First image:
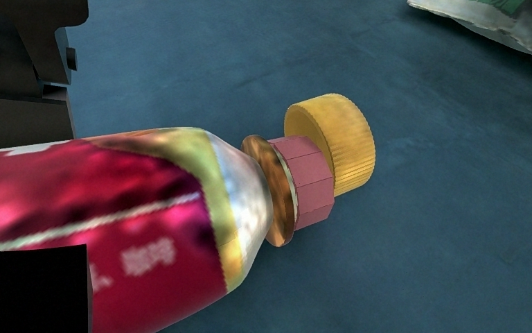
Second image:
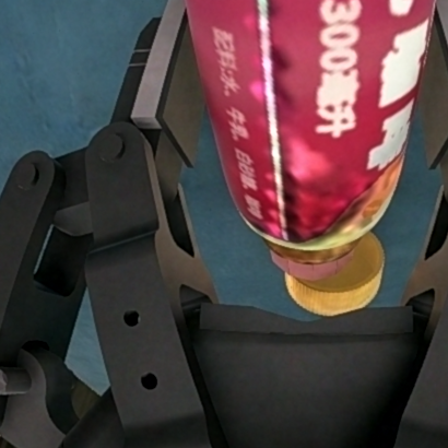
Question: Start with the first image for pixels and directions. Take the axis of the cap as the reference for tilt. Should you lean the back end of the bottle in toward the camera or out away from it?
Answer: away
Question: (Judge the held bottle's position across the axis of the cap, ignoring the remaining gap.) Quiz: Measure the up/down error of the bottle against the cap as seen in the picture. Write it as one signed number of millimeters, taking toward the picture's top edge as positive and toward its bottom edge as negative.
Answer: -8.4 mm
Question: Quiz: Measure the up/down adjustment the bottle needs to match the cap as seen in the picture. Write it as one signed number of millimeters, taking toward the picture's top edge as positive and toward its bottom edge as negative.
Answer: +8.4 mm
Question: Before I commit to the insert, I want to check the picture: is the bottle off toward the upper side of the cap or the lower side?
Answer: It's off toward the lower side in the picture.
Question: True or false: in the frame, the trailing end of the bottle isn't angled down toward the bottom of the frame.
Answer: True
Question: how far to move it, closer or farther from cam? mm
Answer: farther, 1.6 mm
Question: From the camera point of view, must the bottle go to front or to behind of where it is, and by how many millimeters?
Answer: To behind, 1.6 mm
